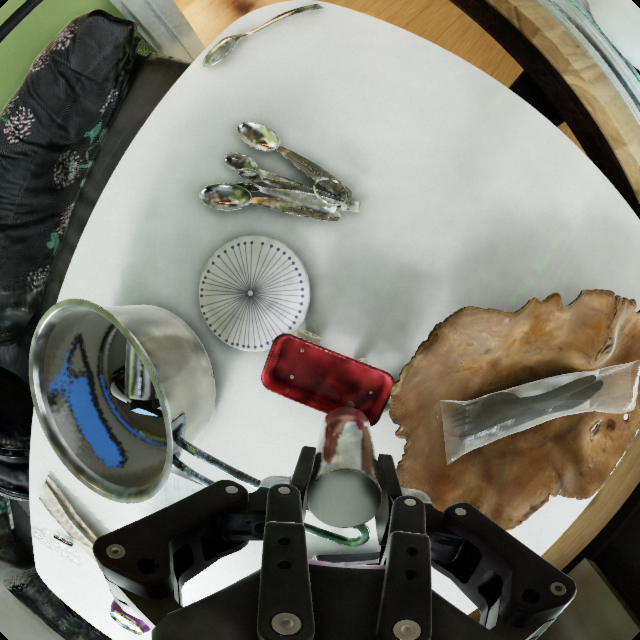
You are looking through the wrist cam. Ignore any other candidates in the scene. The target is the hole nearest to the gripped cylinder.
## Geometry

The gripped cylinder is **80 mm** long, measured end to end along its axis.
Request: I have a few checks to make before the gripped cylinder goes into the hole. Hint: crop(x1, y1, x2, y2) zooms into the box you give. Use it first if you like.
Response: crop(260, 280, 510, 530)
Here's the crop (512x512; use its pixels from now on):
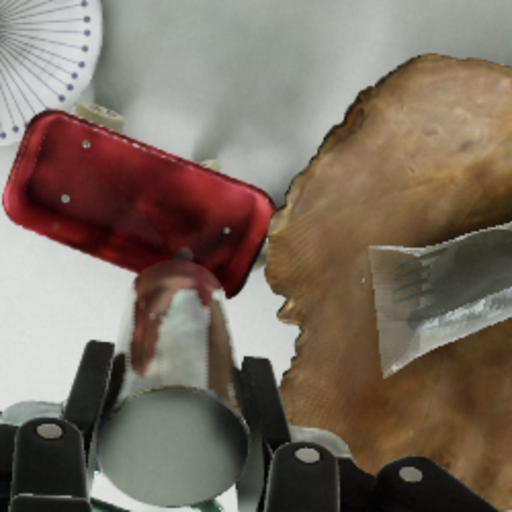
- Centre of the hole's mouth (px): [137, 210]
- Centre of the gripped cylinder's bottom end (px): [175, 306]
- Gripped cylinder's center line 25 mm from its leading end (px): [175, 339]
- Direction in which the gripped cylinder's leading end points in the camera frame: [0.08, -0.04, 1.00]
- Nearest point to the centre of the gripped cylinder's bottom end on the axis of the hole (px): [129, 244]
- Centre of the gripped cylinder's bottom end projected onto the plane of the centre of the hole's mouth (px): [176, 263]
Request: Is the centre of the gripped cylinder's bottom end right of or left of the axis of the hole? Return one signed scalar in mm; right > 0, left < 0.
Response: +17
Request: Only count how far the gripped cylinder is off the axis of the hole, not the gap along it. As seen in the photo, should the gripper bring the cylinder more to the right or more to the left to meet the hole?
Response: It should bring it more to the left.
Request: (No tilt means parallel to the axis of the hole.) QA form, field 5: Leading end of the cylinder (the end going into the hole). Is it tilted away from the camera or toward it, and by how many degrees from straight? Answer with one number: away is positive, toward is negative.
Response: 2.8°
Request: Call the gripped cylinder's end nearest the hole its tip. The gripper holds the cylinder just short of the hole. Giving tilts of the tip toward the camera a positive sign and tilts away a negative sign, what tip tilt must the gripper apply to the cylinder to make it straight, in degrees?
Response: +2.8°
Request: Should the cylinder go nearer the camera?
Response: Yes
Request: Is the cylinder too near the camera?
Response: No
